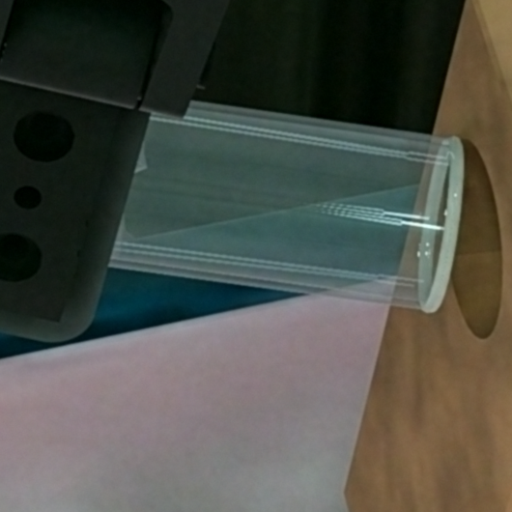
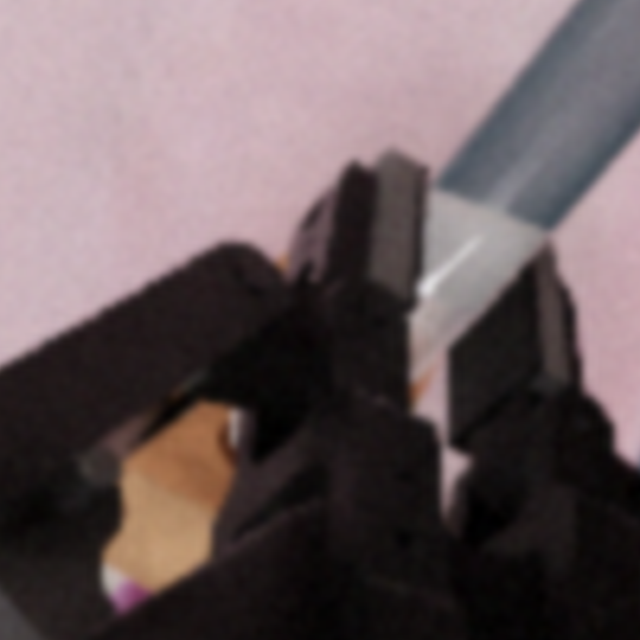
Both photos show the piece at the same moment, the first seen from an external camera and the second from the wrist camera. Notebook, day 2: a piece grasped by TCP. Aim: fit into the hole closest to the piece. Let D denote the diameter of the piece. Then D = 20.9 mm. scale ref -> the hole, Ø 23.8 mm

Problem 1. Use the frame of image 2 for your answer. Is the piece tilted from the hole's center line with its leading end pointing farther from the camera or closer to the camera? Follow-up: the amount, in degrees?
farther, 4°

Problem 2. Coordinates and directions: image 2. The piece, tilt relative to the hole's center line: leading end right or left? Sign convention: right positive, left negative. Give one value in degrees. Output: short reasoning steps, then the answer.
Leading end at (277, 445)
50 mm back along its center line: (438, 268)
If it were straight, that would be at (370, 222)
The difference has a component of 79.9 px right
At about 6.04 px/mm, that's 79.9 / 6.04 = 13.2 mm
Its tail end leans asin(13.2 / 50) = 15° that way, so its leading end points left
Answer: -15

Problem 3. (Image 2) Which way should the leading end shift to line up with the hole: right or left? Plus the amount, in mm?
right, 0.7 mm

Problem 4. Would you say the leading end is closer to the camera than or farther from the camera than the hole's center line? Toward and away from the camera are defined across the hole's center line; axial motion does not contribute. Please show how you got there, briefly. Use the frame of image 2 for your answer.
Image 2: leading end at (277, 445), hole at (278, 451)
Image 1: leading end at (447, 224), hole at (472, 238)
Let g be the gap along the axis, d the offset away from image 2's camera, and s the offset to the right in image 2
s ≈ -0.7 mm
In image 2 it looks 0.9 mm out along the axis: 0.8 g + 0.6 d = 0.9
In image 1 it looks -1.9 mm across the axis (down is positive): 0.68 d - 0.73 s = -1.9
Solving: g = 3.8 mm, d = -3.5 mm
Answer: closer

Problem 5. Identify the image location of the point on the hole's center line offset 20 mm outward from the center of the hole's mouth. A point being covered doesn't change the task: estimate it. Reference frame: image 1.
(307, 255)

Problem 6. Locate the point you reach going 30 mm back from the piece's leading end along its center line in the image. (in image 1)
(192, 189)

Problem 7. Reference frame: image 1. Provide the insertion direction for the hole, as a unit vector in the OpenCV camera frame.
[0.96, -0.09, 0.27]

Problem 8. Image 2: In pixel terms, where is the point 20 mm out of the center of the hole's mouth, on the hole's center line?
(313, 370)

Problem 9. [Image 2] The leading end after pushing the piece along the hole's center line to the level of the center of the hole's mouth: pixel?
(271, 460)

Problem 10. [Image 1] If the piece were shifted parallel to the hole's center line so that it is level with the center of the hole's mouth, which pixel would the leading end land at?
(477, 221)

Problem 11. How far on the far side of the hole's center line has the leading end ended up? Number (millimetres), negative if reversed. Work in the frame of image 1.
-3.0
